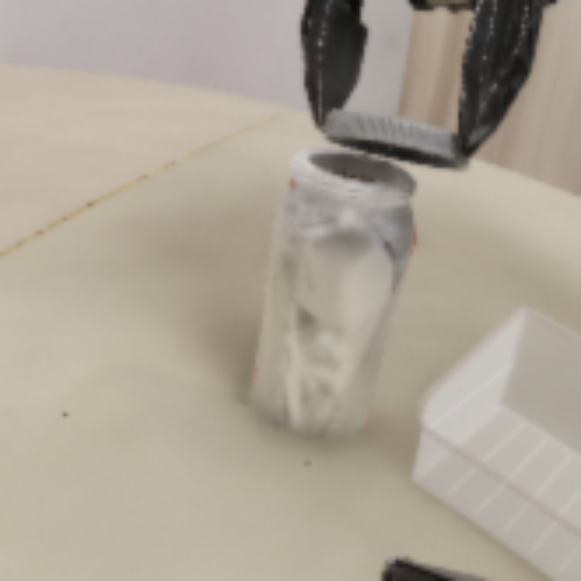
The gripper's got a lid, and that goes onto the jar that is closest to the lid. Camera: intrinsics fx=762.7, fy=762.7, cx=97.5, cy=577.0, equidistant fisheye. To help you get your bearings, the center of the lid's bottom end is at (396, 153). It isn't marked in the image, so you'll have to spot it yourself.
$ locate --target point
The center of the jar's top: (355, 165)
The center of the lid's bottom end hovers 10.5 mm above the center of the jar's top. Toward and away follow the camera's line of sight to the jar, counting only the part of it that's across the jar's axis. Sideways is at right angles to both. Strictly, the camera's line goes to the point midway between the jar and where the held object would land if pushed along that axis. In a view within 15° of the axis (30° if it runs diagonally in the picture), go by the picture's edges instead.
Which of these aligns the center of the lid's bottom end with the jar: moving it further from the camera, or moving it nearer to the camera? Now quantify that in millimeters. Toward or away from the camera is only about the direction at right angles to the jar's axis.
Can't tell exactly from this view: somewhere between 4.0 mm nearer and 17.0 mm further. I'd look again from closer, or from another side.

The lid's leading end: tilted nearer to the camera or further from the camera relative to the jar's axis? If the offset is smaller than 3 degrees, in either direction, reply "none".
Nearer

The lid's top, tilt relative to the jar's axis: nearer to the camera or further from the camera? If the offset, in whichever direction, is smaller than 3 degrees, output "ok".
Further
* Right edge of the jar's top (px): (415, 180)
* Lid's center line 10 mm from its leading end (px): (400, 125)
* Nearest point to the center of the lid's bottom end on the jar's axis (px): (360, 138)
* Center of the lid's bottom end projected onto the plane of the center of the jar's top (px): (390, 180)
